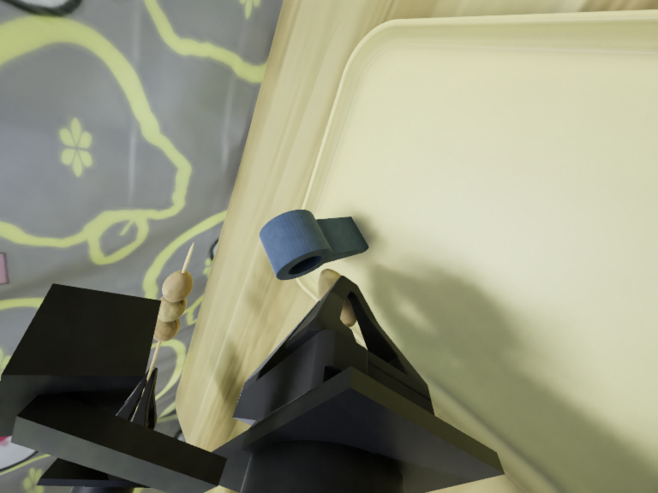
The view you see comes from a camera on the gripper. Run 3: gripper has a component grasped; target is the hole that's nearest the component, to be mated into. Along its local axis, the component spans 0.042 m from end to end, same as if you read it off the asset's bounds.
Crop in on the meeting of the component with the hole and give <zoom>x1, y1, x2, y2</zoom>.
<zoom>270, 220, 380, 330</zoom>
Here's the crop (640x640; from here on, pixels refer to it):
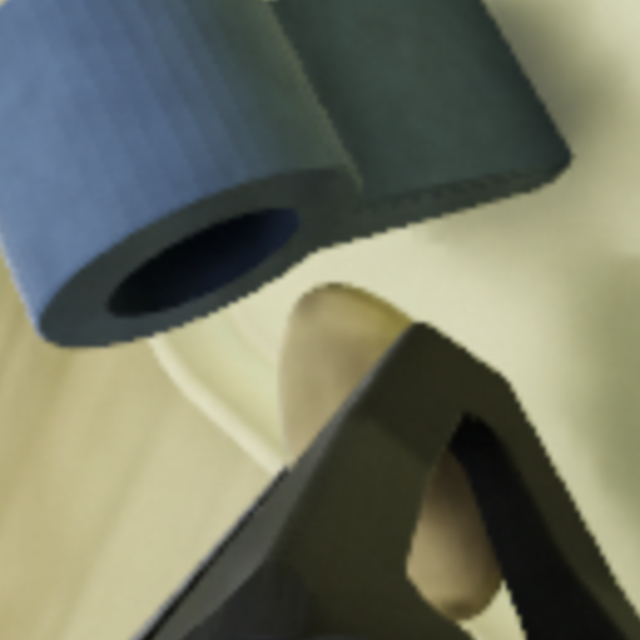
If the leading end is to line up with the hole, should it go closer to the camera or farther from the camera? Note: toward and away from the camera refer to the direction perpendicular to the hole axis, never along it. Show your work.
Leading end at (313, 288), hole at (204, 263)
Gap along the axis ≈ 6.3 mm
Pushed straight in, it lands at (291, 243)
Its miss has a component of 20.5 px farther from the camera
Scale that way ≈ 2.55 px/mm
Offset = 20.5 / 2.55 = 8.0 mm
Final answer: Closer
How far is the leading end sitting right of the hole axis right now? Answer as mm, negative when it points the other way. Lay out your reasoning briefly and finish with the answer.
Leading end at (313, 288), hole at (204, 263)
Gap along the axis ≈ 6.3 mm
Pushed straight in, it lands at (291, 243)
Its miss has a component of 86.9 px right
Scale that way ≈ 8.39 px/mm
Offset = 86.9 / 8.39 = 10.4 mm
Final answer: 10.4
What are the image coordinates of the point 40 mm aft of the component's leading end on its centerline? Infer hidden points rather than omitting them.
(466, 597)
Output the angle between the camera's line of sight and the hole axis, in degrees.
72°
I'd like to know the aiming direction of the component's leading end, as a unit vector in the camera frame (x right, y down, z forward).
[-0.44, -0.85, 0.31]
